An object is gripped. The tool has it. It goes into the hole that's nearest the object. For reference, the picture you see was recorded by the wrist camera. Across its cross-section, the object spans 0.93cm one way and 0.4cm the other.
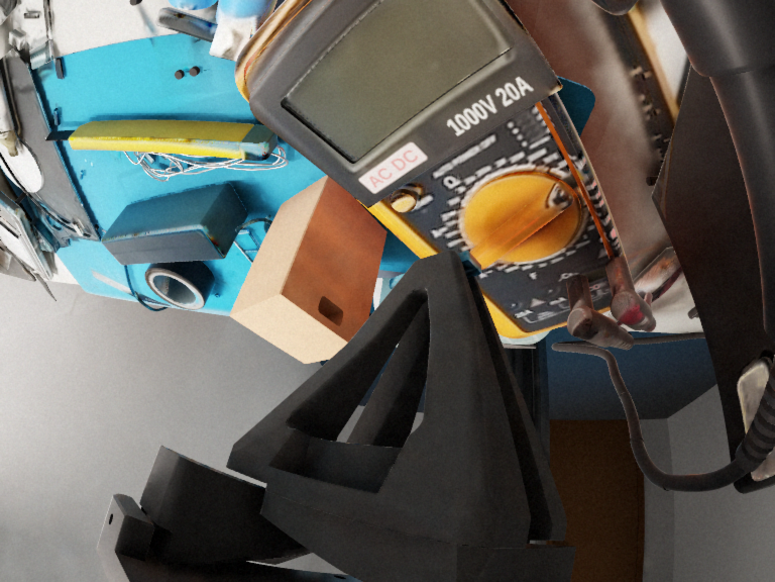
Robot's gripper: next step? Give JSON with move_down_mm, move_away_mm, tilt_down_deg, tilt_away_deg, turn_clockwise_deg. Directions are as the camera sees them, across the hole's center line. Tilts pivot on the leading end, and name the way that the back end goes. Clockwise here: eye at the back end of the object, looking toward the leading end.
{"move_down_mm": 0.3, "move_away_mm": 0.5, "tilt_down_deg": 1, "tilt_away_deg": 0, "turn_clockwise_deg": 7}
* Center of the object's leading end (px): (396, 289)
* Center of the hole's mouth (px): (331, 311)
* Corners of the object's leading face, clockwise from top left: (388, 277), (405, 290), (404, 300), (387, 288)
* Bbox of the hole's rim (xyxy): [318, 296, 343, 326]
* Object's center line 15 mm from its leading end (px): (435, 276)
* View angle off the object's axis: 57.6°
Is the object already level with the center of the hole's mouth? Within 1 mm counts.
No
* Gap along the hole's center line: 31 mm
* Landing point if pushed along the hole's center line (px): (330, 310)
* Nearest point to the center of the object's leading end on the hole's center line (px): (397, 290)
